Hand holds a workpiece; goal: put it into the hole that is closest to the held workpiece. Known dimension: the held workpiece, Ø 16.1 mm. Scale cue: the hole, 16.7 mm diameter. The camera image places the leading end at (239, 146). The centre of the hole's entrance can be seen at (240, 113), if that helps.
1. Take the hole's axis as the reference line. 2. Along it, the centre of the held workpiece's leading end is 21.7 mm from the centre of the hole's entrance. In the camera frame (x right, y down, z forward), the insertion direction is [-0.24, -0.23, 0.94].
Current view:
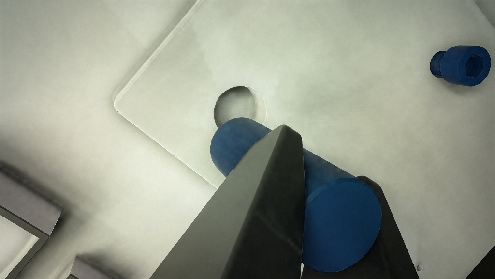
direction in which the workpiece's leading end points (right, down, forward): [-0.34, -0.24, 0.91]
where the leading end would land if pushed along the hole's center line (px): (224, 130)
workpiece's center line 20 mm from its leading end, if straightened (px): (259, 169)
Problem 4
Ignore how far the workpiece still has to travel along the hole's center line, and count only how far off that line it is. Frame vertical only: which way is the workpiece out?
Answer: Toward the bottom
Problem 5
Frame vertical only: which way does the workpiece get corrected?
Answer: Toward the top
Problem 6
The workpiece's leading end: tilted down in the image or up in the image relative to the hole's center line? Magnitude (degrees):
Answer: 1° up
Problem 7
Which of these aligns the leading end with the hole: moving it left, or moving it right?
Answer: right
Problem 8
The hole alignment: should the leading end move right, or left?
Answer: right
